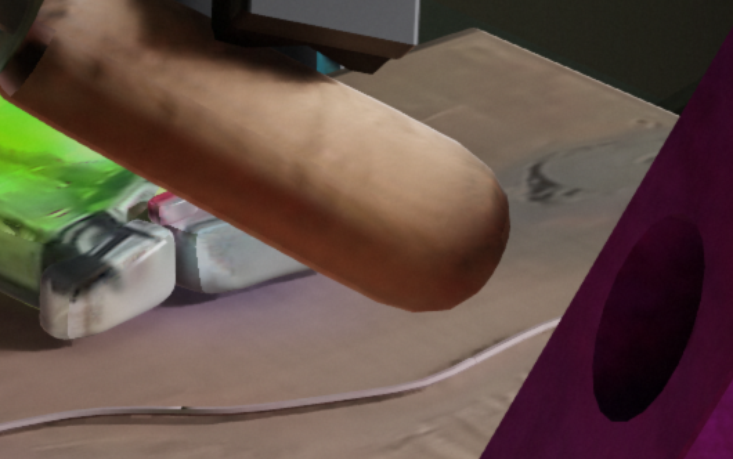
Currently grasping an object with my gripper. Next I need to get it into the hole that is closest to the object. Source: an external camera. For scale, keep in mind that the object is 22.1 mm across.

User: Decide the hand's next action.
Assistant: Tilt the object's rear end 7.9° toward the bottom of the picture and 4.1° to the near side, pivoting on its leading end. Then push it straight in.
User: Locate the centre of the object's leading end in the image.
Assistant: (490, 259)
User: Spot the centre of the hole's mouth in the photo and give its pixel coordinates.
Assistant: (647, 317)
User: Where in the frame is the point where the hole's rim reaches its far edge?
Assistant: (605, 302)
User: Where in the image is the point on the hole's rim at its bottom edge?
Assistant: (611, 421)
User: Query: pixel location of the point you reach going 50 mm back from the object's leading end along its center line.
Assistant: (144, 81)
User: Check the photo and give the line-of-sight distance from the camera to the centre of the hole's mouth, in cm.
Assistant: 55.8 cm
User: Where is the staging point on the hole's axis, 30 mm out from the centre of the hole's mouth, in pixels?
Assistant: (439, 245)
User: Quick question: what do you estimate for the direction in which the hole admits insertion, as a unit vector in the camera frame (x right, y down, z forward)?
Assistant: [0.90, 0.30, 0.32]
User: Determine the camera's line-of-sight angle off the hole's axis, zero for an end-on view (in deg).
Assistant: 65.6°
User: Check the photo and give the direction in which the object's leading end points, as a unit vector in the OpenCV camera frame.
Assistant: [0.86, 0.44, 0.25]
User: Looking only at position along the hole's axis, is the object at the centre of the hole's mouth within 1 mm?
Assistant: no
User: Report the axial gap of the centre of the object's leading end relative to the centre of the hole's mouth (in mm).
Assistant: 23 mm
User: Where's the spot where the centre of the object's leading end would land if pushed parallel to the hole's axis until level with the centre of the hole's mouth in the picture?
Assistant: (647, 314)
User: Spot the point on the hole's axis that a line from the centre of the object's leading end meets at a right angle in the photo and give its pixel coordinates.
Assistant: (490, 263)
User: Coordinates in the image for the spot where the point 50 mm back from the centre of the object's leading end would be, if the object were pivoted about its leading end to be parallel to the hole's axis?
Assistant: (130, 135)
